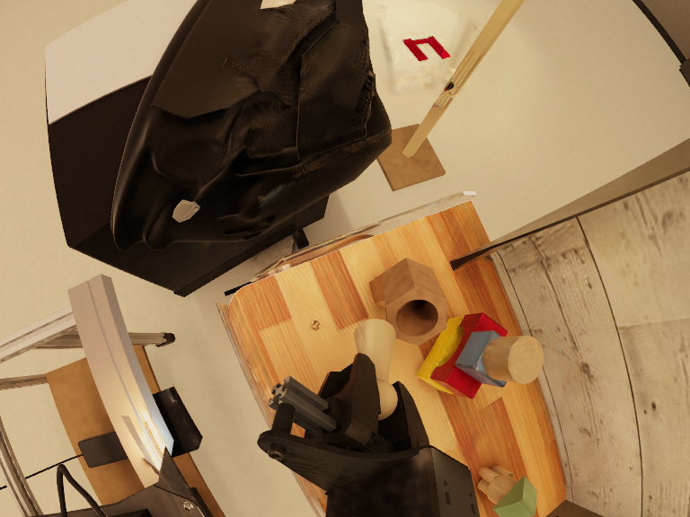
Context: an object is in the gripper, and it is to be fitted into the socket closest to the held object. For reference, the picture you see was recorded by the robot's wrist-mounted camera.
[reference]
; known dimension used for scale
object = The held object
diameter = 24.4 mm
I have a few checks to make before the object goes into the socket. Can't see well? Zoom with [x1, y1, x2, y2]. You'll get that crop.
[260, 190, 480, 410]
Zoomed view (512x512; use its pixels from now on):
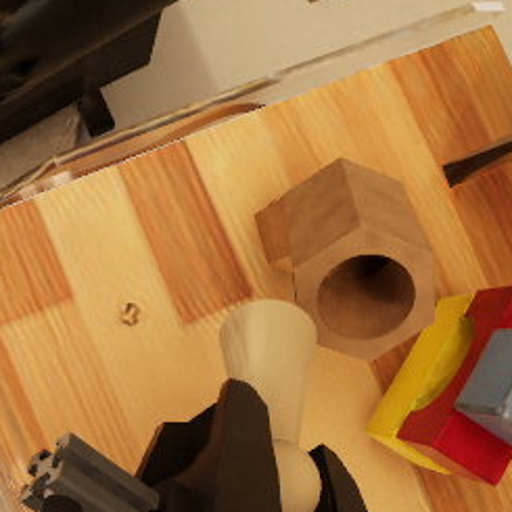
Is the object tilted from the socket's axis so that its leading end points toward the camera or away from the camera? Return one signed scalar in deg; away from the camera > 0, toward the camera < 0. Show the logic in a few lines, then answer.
If it were straight, the object would be seen about 34° from end-on
It's seen about 39° from end-on
Its rear end leans 39 - 34 = 5° away from the camera, so its leading end points toward the camera
Answer: -5
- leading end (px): (267, 337)
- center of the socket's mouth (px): (366, 298)
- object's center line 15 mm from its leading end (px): (268, 377)
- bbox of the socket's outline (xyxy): [316, 254, 415, 340]
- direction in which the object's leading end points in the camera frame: [0.06, -0.43, 0.90]
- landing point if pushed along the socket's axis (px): (266, 304)
